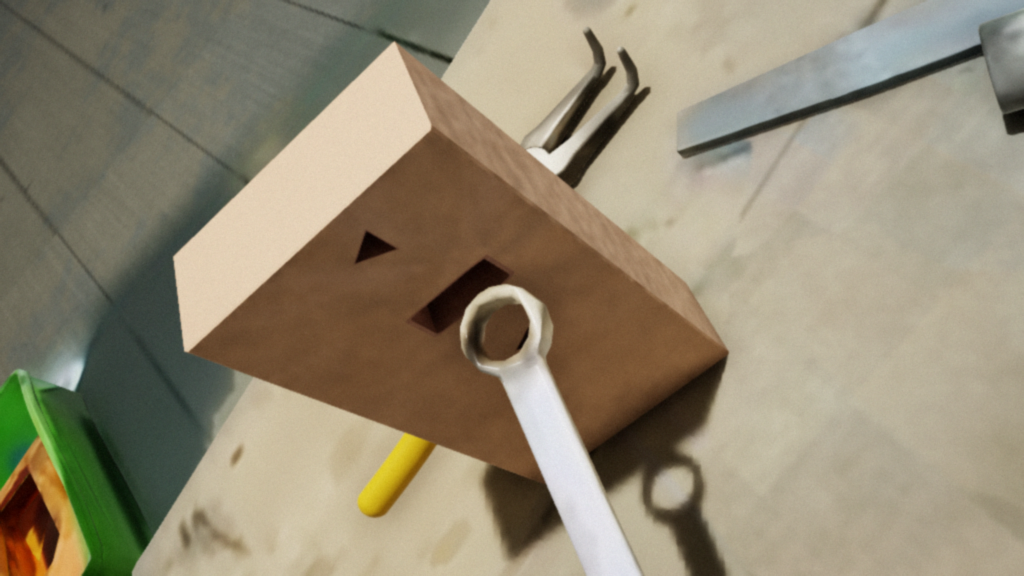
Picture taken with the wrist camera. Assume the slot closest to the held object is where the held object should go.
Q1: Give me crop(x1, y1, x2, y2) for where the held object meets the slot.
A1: crop(170, 16, 730, 576)
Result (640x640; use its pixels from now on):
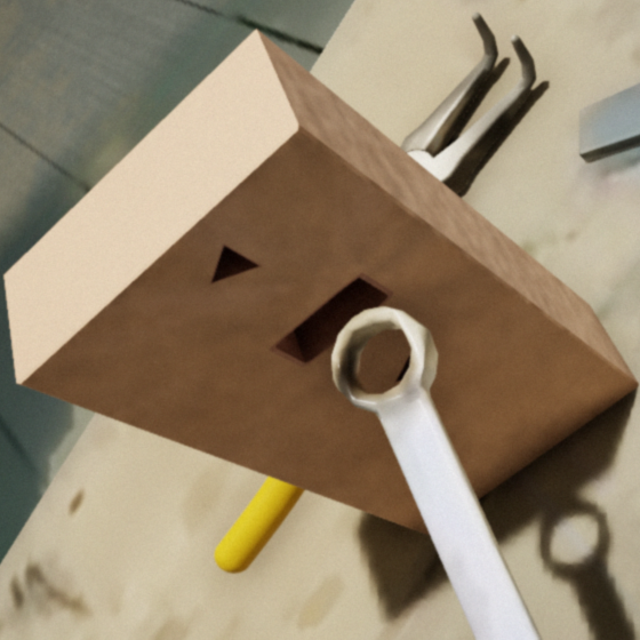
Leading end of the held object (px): (365, 317)
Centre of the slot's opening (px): (331, 321)
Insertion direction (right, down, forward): [-0.32, -0.71, 0.63]
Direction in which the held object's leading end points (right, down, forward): [-0.39, -0.84, 0.38]
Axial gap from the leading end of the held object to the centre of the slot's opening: 3.6 mm
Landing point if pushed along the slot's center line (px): (358, 301)
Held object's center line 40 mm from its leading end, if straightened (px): (453, 523)
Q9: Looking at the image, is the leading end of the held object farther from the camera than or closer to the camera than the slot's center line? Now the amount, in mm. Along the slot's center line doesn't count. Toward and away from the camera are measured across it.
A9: Closer, 2.2 mm
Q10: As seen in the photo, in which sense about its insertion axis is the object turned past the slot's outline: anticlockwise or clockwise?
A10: clockwise
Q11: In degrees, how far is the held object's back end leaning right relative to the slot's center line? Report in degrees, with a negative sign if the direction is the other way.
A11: 1.4
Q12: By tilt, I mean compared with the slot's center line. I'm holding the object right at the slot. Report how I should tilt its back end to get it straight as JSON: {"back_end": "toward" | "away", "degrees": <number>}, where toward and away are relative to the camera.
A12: {"back_end": "toward", "degrees": 16.1}
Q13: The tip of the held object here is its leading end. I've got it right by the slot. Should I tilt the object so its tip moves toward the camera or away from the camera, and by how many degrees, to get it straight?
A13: Tip away from the camera, 16.1°
